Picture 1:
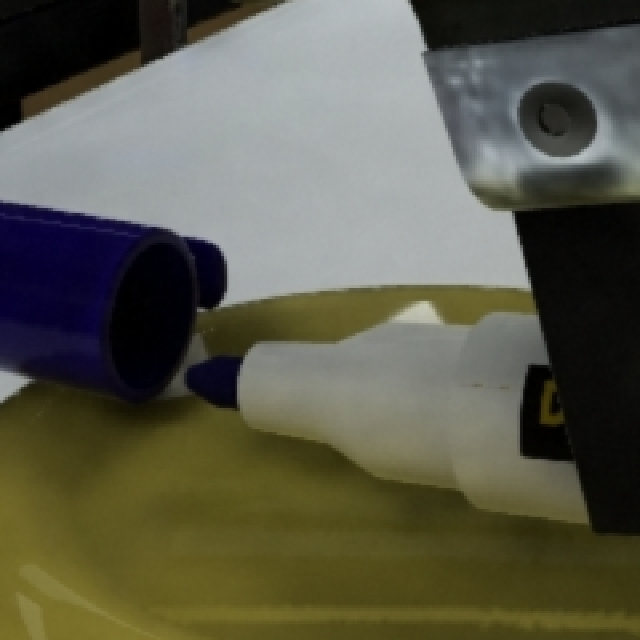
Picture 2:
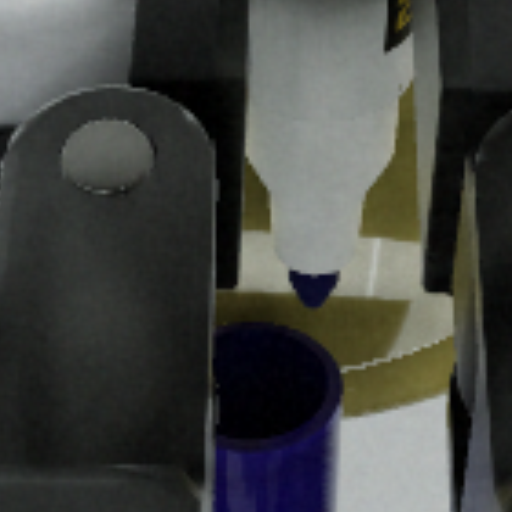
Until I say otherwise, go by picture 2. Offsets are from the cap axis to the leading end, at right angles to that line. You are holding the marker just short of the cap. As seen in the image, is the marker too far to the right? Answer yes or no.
Yes

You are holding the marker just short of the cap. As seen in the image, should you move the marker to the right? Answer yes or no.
No

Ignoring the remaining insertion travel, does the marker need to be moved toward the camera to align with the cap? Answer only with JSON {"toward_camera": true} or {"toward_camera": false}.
{"toward_camera": true}

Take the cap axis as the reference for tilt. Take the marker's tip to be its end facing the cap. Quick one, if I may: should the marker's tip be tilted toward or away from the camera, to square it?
Toward

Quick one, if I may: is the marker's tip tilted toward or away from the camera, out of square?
Away
